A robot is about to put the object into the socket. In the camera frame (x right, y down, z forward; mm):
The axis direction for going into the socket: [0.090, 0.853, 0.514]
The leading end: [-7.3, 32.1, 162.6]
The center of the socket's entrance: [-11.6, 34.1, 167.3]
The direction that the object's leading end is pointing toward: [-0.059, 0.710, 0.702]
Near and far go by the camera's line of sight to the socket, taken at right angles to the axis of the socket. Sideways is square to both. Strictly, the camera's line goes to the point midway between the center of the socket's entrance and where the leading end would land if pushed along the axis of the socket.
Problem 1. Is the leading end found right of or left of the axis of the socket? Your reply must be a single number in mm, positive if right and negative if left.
4.2
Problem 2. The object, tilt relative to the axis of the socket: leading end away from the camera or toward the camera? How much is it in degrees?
Away, 14.8°
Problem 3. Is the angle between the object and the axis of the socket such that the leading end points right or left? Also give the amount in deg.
Left, 6.1°
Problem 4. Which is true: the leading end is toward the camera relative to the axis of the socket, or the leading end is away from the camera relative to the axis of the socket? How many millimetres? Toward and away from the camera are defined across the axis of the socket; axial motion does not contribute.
Toward, 3.6 mm
